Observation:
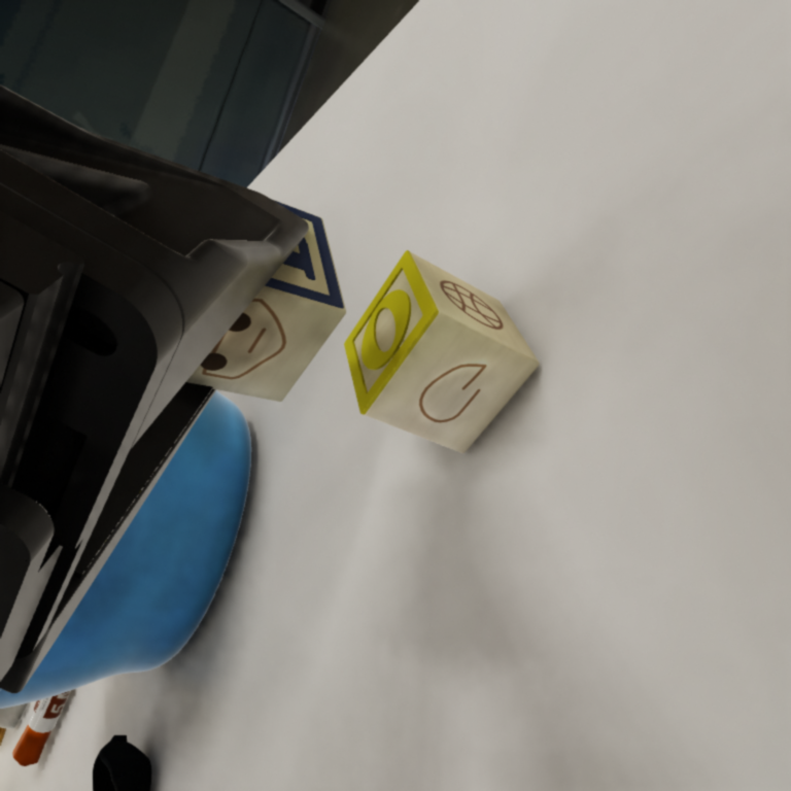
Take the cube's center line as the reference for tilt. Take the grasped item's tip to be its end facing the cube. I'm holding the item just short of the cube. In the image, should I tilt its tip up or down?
Down

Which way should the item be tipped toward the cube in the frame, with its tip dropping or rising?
dropping

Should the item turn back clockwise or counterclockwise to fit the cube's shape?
counterclockwise

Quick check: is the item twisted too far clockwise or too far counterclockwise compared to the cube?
clockwise

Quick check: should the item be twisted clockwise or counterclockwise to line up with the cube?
counterclockwise

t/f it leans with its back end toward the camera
true

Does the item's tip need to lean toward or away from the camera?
It needs to lean toward the camera.

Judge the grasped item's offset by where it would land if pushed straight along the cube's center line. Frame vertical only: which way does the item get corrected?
Toward the top

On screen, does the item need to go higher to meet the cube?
Yes

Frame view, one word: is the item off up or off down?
down
